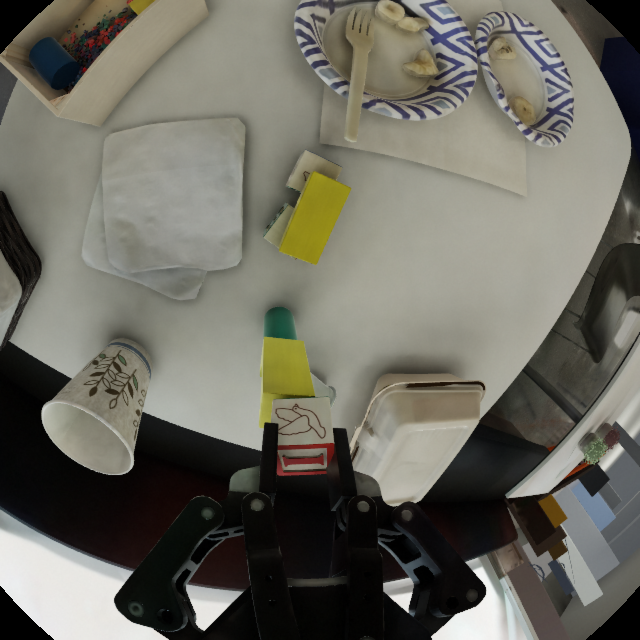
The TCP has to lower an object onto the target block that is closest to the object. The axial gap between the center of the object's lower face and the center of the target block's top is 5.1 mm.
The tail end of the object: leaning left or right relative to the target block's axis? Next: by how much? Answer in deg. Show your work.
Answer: Leading end at (302, 415)
20 mm back along its center line: (303, 445)
If it were straight, that would be at (307, 443)
The difference has a component of 4.4 px left
At about 1.97 px/mm, that's 4.4 / 1.97 = 2.2 mm
Its tail end leans asin(2.2 / 20) = 6° that way, so its leading end points right
=> 6° left
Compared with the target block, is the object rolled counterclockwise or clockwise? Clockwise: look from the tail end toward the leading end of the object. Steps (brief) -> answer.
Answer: Across its leading end, its midline runs from (276, 416) to (329, 414)
Matched to the target block, that would run from (276, 412) to (328, 418)
So it's rolled about 14° counterclockwise
=> counterclockwise
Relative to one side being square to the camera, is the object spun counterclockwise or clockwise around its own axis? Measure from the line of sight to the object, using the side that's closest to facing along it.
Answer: counterclockwise
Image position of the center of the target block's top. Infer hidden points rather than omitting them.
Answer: (286, 413)
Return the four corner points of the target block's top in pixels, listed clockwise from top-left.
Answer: (262, 392), (316, 396), (306, 431), (258, 428)
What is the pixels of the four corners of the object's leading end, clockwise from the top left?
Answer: (272, 398), (329, 396), (329, 429), (279, 432)
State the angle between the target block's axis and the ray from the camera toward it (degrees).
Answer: 46
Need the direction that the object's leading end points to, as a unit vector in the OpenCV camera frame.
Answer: [-0.05, -0.52, 0.85]
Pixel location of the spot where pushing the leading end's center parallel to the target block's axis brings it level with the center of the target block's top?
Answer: (301, 409)
